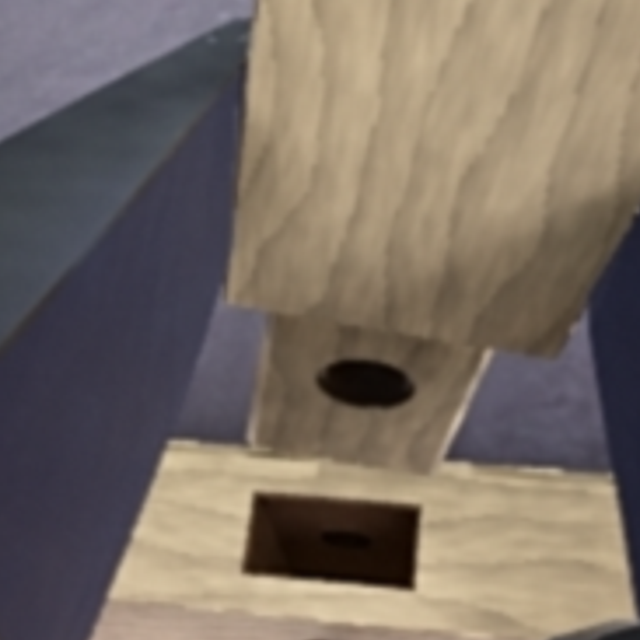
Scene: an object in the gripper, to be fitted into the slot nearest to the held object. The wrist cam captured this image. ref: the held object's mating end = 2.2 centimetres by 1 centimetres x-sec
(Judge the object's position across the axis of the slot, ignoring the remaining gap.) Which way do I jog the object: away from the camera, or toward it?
toward

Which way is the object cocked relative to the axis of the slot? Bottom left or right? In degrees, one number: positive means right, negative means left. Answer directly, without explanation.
-14

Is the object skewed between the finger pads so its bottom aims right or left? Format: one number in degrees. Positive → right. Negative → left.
0

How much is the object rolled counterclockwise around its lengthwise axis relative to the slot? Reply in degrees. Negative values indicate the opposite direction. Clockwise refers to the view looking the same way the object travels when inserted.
0

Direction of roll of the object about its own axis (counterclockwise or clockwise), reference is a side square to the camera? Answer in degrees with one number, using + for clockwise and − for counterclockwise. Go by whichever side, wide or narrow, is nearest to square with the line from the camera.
-9

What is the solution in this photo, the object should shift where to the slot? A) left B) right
A

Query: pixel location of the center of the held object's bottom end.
(344, 425)

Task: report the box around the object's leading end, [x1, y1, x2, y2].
[244, 371, 440, 481]

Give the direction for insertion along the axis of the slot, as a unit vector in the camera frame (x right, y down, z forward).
[0.13, 0.55, 0.82]

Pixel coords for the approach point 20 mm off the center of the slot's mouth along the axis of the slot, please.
(315, 488)

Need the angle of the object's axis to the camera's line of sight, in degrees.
28 degrees

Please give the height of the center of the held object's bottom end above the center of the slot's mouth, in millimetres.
34.7 mm

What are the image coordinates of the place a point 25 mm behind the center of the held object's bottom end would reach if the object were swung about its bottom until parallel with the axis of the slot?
(321, 327)

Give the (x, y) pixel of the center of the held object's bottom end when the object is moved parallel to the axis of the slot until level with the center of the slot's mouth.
(367, 522)

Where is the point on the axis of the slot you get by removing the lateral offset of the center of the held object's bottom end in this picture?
(301, 444)
